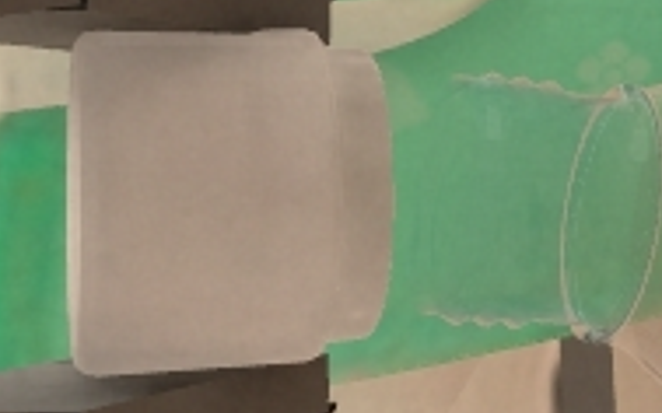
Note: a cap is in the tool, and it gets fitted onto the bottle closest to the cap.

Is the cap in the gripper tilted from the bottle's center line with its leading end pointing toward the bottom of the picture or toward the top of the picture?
up
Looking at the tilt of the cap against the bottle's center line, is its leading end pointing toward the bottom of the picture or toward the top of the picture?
up
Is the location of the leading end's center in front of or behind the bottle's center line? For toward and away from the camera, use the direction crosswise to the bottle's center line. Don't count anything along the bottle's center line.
in front
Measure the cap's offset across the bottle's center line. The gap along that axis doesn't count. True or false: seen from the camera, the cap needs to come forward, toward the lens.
False
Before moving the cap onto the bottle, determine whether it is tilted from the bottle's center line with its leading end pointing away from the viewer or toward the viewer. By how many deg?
0°
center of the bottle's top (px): (459, 195)
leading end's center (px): (363, 192)
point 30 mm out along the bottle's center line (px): (132, 158)
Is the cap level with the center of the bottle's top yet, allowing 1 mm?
no
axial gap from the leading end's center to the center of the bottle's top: 9.9 mm
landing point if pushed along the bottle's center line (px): (465, 203)
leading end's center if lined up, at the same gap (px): (359, 184)
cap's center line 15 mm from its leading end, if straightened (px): (194, 173)
